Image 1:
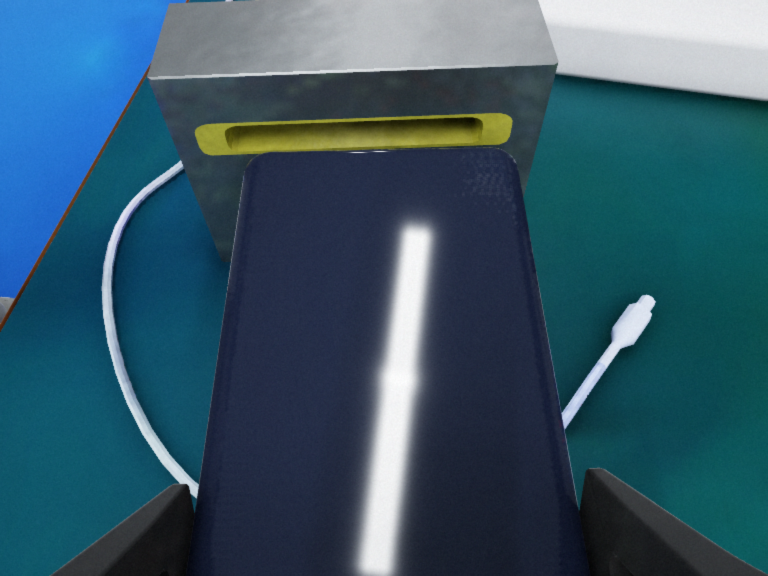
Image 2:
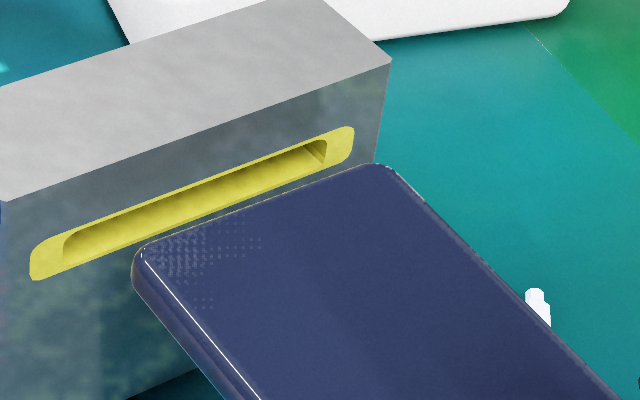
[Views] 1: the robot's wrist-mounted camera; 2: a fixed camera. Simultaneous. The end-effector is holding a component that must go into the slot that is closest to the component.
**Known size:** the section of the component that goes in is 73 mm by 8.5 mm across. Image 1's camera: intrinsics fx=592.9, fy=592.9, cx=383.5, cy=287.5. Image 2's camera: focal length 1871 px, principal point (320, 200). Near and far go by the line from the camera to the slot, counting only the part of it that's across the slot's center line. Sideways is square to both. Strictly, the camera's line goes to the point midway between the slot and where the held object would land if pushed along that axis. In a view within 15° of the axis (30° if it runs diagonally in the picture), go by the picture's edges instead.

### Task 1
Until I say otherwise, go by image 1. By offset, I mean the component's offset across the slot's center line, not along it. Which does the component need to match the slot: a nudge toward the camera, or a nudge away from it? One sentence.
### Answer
It needs a nudge away from the camera.
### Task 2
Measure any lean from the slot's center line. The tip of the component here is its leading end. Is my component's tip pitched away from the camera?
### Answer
No.
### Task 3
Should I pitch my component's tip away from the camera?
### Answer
Yes.
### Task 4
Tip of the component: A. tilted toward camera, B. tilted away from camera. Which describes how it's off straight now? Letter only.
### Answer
A
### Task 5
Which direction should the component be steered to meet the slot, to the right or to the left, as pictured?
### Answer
It should be steered to the left.
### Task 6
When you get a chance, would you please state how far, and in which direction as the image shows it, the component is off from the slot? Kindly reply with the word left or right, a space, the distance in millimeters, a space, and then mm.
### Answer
right 7.2 mm
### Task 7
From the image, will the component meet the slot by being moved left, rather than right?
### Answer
Yes
